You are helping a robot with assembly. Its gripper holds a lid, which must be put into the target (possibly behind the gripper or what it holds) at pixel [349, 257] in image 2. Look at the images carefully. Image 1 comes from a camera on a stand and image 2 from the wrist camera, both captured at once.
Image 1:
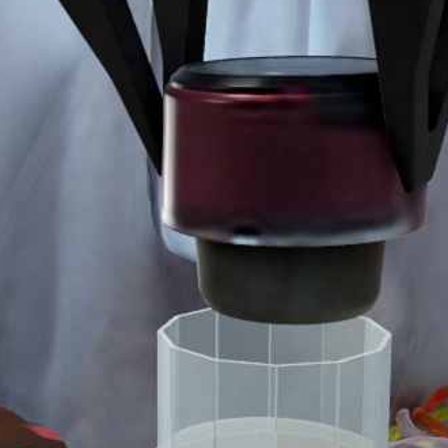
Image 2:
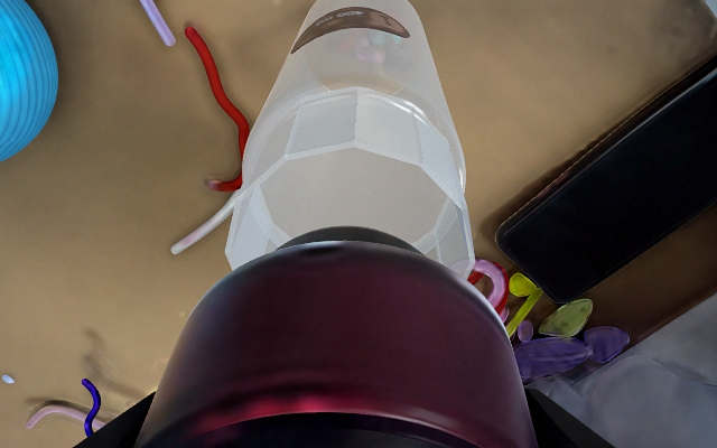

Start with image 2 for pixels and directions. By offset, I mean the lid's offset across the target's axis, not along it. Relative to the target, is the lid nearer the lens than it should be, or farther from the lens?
Farther

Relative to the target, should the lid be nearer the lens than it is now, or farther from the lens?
Nearer

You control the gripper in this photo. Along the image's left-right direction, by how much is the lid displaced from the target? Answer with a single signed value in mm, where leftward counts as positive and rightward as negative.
-0.7 mm
